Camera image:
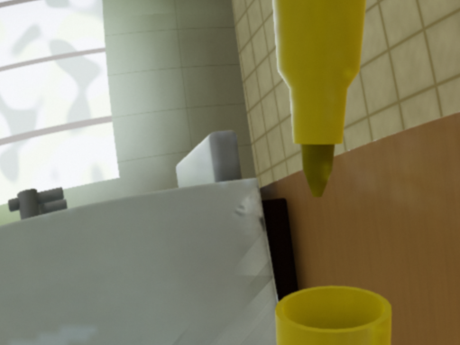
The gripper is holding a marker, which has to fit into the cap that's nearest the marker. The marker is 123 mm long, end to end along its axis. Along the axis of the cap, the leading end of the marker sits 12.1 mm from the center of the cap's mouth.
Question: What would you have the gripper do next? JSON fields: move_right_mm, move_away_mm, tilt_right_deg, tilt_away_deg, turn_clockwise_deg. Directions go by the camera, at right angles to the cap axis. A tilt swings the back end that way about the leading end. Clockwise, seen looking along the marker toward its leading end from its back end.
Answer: {"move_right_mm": 1.6, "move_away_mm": -2.9, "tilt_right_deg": -2, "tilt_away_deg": 0, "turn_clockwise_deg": 0}
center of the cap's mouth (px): [333, 306]
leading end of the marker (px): [317, 196]
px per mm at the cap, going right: 8.9
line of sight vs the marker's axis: 79.8°
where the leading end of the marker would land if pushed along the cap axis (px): [319, 297]
